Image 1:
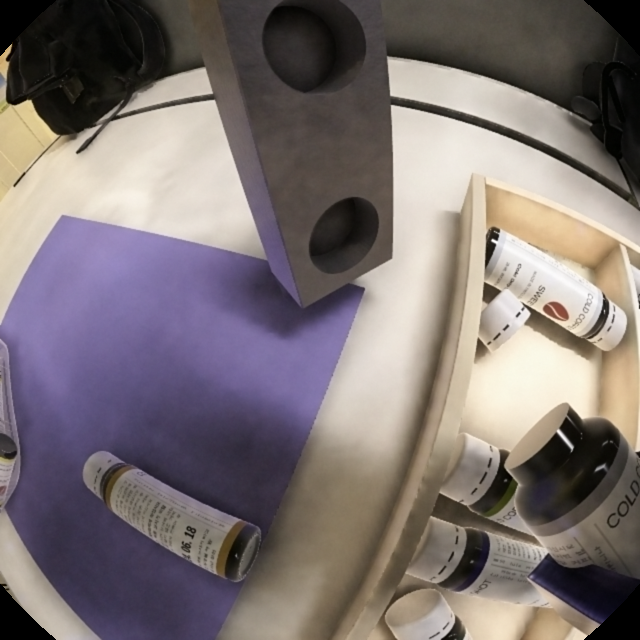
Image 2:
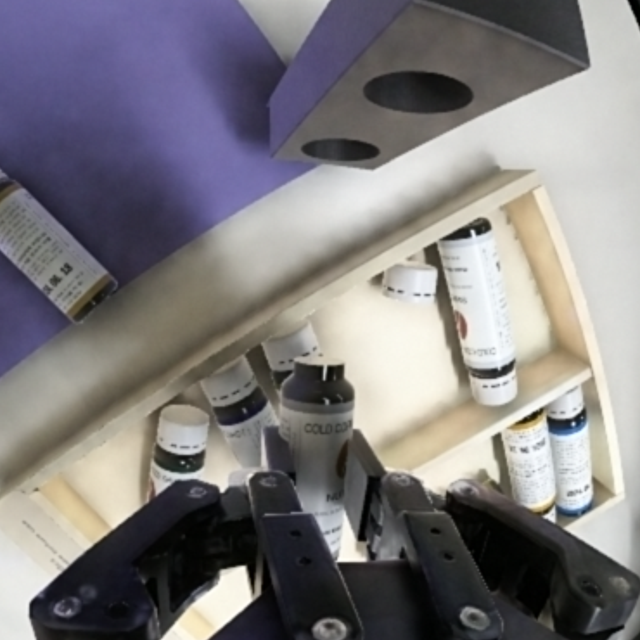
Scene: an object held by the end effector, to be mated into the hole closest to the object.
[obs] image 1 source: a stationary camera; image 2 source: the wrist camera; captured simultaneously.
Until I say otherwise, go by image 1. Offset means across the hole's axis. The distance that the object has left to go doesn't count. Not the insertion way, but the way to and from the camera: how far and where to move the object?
4.1 mm farther from the camera
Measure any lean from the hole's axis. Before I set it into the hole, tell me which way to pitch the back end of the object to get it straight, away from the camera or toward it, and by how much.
Toward the camera by 4.1°
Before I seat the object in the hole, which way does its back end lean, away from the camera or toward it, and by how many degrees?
Away from the camera, by 4.1 degrees.
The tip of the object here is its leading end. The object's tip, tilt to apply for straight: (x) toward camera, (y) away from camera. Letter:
y
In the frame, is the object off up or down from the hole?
down
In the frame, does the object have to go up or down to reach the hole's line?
It has to go up in the frame.
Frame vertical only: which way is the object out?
Toward the bottom
